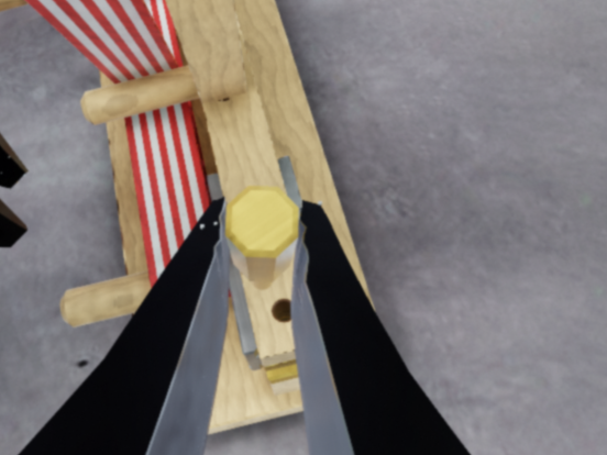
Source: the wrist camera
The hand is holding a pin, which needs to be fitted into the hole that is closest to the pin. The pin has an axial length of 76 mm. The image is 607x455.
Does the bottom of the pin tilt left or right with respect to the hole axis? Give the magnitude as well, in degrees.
Left, 2°

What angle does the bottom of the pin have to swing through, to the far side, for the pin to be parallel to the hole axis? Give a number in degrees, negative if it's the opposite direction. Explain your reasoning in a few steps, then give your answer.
If it were straight, the pin would be seen about 20° from end-on
It's seen about 7° from end-on
Its upper end leans 20 - 7 = 13° to the near side, so its bottom points to the far side
Final answer: -13

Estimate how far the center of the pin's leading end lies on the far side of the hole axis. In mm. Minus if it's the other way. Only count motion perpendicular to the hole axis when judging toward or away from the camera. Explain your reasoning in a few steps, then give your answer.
Bottom at (262, 279), hole at (283, 310)
Gap along the axis ≈ 37.5 mm
Pushed straight in, it lands at (272, 318)
Its miss has a component of 5.1 px to the near side
Scale that way ≈ 3.09 px/mm
Offset = 5.1 / 3.09 = 1.7 mm
Final answer: -1.7

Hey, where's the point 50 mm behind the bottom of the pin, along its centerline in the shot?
(262, 247)

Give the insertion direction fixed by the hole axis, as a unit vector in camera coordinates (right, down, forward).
[0.11, 0.48, 0.87]

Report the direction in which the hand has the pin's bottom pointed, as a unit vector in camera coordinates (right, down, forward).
[0.02, 0.28, 0.96]
